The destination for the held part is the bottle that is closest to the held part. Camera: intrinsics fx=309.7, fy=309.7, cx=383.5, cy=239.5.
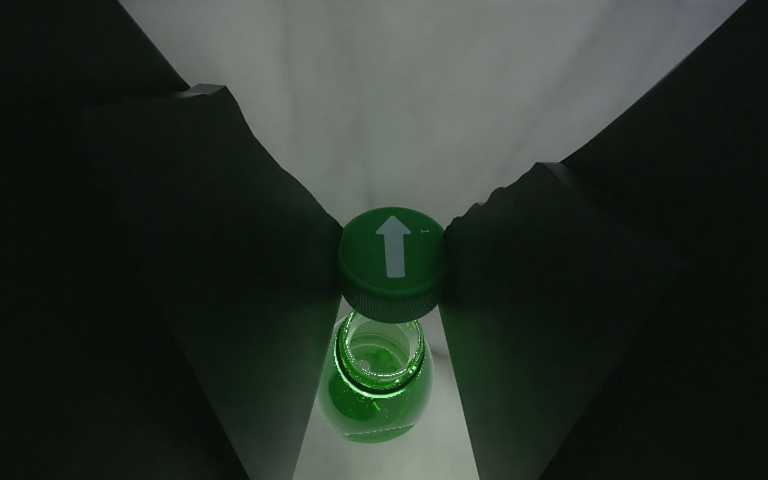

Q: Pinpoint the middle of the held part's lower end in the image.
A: (392, 274)
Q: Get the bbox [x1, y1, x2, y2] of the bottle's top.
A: [343, 297, 423, 378]
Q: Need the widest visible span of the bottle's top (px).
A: 82
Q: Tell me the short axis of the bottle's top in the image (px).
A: 79
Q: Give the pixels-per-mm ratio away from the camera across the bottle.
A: 3.3
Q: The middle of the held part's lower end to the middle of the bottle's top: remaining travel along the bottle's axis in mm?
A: 19.1 mm
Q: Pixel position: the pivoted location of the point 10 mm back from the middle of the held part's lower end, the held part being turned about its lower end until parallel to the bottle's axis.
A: (396, 256)
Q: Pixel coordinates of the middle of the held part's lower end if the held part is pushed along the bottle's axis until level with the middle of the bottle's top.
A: (386, 298)
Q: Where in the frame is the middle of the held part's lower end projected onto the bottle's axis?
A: (389, 316)
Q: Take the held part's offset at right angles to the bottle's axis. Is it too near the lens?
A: No
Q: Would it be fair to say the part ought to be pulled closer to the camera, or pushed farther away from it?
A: pulled
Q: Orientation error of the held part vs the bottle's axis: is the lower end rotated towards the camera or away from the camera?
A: Towards
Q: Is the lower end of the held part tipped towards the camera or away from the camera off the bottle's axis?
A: Towards
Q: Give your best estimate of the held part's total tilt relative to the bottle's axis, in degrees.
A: 10
